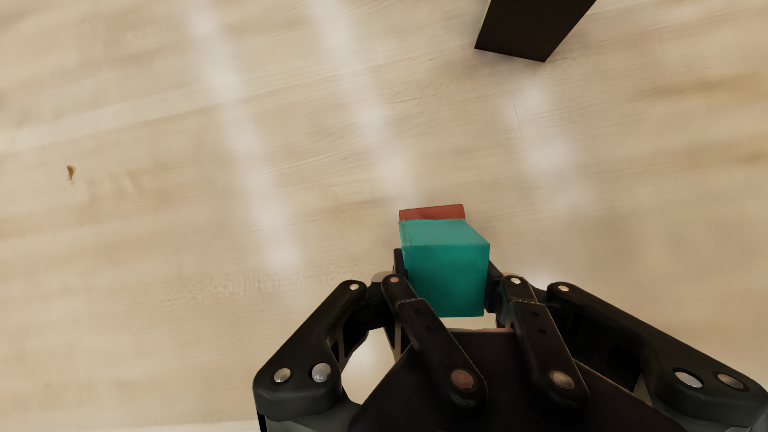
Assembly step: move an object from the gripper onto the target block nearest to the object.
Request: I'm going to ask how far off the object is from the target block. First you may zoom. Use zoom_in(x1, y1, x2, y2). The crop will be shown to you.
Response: zoom_in(340, 150, 510, 320)
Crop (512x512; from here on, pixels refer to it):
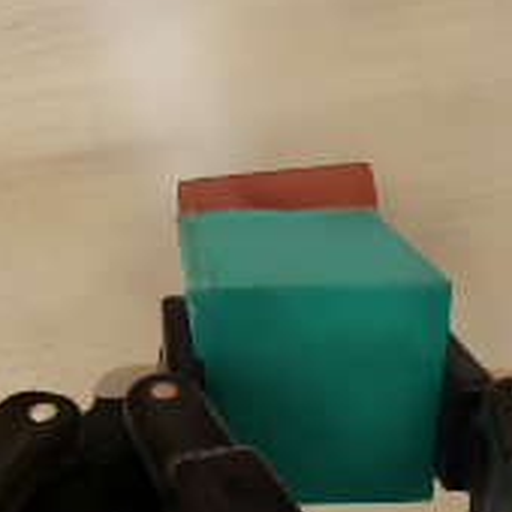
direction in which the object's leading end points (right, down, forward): [0.01, -0.26, 0.96]

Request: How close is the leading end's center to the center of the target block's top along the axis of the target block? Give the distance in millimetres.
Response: Can't tell exactly when looking along the axis: about 3 to 24 mm. A side view would help.

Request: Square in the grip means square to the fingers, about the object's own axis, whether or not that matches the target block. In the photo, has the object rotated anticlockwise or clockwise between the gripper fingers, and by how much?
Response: It has rotated 2° anticlockwise between the fingers.

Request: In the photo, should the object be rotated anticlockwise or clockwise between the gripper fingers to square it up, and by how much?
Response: It should be rotated 2° clockwise between the fingers.
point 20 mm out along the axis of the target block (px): (288, 274)

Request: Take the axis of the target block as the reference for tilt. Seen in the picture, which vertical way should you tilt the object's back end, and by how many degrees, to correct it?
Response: Up, 16°
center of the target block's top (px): (282, 267)

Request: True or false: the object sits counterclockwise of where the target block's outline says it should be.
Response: False.
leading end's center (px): (273, 299)

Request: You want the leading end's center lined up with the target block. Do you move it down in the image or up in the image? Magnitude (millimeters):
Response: up, 6 mm

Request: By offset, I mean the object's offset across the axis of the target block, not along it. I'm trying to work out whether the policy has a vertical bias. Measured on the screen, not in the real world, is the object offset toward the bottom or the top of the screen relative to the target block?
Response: Bottom
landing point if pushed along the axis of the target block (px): (270, 293)
